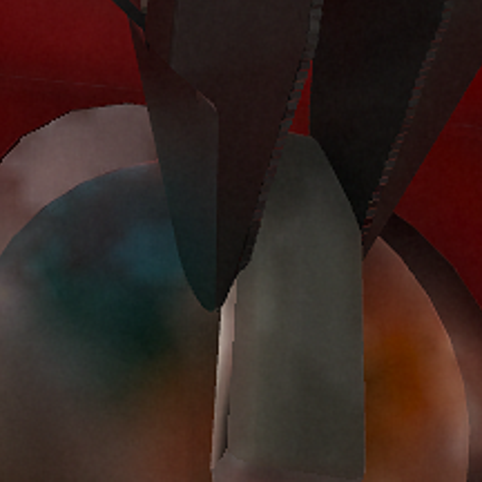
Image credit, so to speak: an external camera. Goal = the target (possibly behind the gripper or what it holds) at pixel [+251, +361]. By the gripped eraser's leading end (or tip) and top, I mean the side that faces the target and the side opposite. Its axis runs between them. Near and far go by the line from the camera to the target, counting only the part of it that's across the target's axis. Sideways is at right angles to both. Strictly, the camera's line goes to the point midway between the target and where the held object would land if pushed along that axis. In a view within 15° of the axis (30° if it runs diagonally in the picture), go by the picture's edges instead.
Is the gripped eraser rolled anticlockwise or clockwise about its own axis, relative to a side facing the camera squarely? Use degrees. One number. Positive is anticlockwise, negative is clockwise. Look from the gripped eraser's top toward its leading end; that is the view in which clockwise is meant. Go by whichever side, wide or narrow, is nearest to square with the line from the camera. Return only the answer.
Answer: 30
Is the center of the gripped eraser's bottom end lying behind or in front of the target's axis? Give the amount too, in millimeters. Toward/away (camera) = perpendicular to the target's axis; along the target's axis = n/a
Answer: 0.2 mm in front
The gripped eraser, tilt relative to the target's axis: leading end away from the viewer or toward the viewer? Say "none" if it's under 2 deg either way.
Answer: none
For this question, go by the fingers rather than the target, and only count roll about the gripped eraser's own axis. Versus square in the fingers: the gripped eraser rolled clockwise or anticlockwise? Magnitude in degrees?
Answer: 27 deg clockwise
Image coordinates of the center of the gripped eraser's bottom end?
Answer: (277, 325)
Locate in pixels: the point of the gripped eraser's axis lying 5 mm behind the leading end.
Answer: (293, 303)
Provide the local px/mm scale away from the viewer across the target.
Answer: 8.5
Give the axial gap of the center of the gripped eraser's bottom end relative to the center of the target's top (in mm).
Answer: 8.8
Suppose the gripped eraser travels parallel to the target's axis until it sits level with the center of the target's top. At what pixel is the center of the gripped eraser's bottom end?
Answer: (251, 364)
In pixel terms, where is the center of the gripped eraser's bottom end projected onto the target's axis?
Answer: (277, 323)
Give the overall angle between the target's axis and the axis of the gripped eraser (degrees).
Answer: 1
